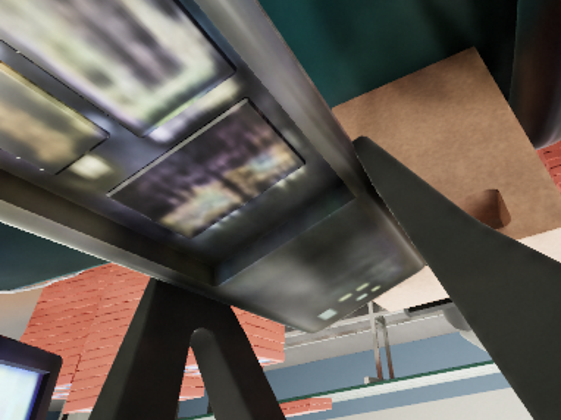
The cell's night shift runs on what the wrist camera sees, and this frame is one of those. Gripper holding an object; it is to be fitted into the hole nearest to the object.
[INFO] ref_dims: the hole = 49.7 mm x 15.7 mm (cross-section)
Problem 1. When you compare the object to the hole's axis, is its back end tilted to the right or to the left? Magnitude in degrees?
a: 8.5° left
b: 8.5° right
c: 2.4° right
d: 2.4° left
d

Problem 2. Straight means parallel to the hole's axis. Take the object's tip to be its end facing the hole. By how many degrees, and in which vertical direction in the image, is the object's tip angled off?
3.7° down

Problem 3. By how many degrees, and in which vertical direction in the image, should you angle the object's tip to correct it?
3.7° up

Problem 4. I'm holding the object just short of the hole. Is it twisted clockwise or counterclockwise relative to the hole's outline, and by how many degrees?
Counterclockwise, 15.7 degrees.

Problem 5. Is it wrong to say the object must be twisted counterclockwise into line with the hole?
Yes

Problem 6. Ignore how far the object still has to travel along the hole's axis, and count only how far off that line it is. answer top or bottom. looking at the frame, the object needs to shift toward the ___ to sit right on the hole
top

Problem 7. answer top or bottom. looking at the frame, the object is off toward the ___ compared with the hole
bottom
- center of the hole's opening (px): (434, 226)
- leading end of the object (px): (365, 287)
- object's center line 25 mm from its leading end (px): (328, 258)
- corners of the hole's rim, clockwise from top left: (368, 228), (497, 186), (514, 224), (374, 265)
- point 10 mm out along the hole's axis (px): (428, 213)
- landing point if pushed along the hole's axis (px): (370, 290)
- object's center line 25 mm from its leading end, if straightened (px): (331, 263)
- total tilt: 4.4°
